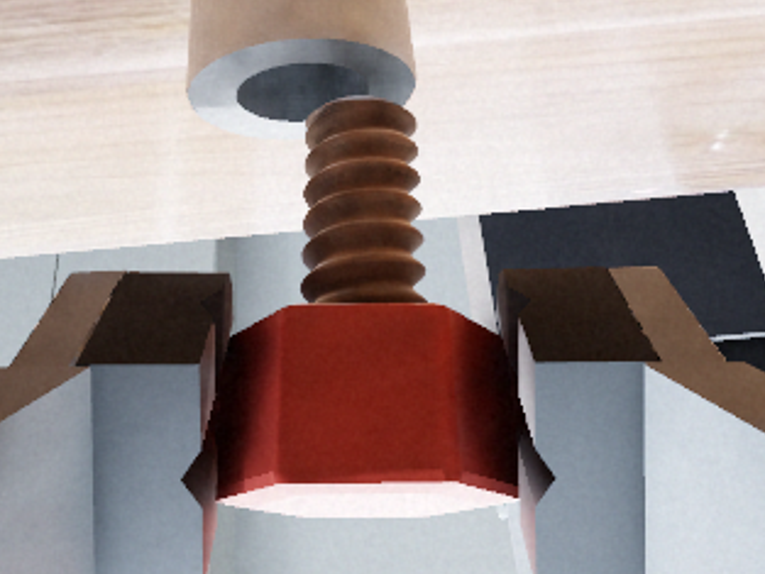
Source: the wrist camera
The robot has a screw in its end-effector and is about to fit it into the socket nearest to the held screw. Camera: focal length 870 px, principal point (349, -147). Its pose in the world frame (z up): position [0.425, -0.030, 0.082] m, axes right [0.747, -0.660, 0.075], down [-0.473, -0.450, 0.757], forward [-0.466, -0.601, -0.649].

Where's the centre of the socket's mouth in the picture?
(302, 94)

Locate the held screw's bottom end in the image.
(361, 116)

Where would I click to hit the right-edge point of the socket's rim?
(369, 88)

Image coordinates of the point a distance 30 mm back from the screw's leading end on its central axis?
(365, 444)

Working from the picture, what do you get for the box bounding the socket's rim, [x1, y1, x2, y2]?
[235, 62, 368, 122]

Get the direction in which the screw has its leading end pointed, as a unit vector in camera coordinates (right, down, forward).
[0.00, -0.74, 0.67]

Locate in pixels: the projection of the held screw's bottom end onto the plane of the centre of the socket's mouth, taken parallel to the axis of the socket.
(359, 90)

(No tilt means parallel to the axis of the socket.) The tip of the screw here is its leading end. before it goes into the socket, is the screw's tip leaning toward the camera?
no

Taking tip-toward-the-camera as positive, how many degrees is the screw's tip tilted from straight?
-2 degrees

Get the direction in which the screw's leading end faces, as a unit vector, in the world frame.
[0.04, -0.07, -1.00]

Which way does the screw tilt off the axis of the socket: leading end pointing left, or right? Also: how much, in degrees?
right, 4 degrees

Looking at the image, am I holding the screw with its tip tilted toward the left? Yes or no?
No

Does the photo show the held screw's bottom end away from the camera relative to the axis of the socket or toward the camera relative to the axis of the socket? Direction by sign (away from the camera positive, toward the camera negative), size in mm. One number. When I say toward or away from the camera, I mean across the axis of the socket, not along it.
0.3

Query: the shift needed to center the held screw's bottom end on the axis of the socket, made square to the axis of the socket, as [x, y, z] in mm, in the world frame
[-4.6, 4.3, 0.0]

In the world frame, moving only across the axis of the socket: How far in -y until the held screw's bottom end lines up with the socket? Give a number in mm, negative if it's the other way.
-4.3

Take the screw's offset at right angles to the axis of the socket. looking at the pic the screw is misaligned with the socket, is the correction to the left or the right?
to the left

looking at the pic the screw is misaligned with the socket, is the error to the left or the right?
to the right

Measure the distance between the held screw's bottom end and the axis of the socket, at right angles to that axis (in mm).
6.3 mm
